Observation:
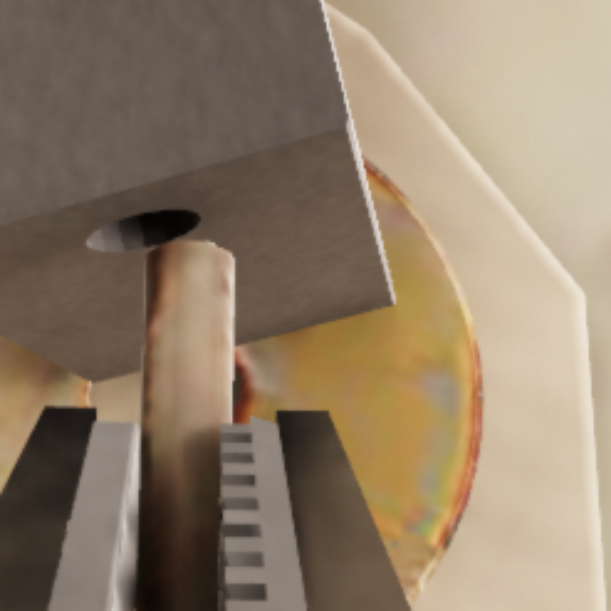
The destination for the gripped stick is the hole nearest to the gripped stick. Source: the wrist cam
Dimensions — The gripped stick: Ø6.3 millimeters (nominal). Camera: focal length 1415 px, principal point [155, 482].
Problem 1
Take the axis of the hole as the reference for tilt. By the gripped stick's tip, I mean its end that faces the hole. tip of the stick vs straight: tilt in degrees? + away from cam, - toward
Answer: +9°

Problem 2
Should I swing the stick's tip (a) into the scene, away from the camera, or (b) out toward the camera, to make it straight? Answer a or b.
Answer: b

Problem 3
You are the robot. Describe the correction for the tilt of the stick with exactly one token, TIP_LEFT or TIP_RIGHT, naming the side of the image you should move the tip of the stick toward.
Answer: TIP_LEFT

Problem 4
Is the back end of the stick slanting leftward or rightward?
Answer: It slants leftward.

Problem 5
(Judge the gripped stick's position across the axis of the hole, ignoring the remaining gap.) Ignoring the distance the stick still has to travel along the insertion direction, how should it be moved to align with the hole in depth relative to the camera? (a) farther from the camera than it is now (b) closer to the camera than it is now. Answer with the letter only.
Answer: a

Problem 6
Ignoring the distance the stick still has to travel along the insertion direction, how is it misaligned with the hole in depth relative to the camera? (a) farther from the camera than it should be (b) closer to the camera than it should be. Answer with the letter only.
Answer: b

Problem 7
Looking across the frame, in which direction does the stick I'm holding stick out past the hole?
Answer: To the right.
